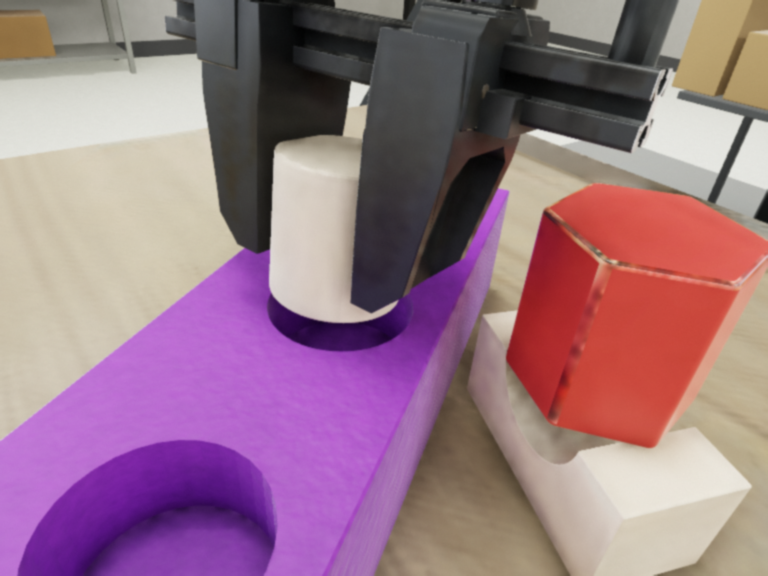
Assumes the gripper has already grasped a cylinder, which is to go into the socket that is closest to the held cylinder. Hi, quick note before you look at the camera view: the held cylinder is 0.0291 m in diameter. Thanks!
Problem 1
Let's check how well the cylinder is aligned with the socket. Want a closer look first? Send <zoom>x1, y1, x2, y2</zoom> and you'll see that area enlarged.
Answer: <zoom>160, 120, 500, 460</zoom>
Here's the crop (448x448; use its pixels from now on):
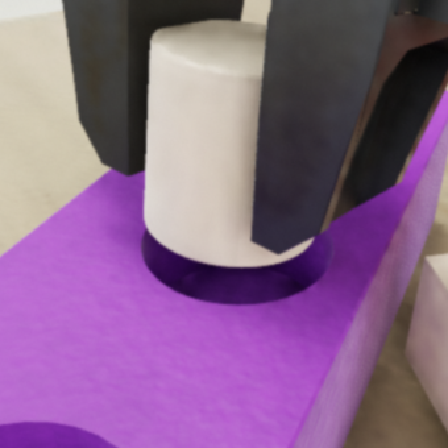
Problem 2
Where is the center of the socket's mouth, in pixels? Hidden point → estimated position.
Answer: [238, 241]
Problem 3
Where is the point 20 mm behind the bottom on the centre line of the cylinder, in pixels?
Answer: [242, 111]
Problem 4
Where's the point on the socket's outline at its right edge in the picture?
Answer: [333, 242]
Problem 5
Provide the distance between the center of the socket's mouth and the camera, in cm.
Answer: 12.3 cm
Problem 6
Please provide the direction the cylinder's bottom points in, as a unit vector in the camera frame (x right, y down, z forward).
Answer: [-0.14, 0.87, 0.48]
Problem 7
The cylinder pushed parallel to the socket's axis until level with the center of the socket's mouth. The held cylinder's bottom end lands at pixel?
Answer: [230, 245]
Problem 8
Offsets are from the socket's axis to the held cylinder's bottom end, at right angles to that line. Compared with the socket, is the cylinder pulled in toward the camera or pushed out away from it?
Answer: Pulled in
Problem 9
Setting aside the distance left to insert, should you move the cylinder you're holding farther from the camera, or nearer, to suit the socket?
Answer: Farther
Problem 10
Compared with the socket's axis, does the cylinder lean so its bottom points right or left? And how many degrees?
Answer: 5 degrees left
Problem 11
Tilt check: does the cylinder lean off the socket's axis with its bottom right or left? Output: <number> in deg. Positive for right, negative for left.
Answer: -5
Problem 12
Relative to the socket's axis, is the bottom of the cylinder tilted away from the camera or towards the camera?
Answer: Towards
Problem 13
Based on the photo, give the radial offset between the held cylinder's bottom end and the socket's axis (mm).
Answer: 1.9
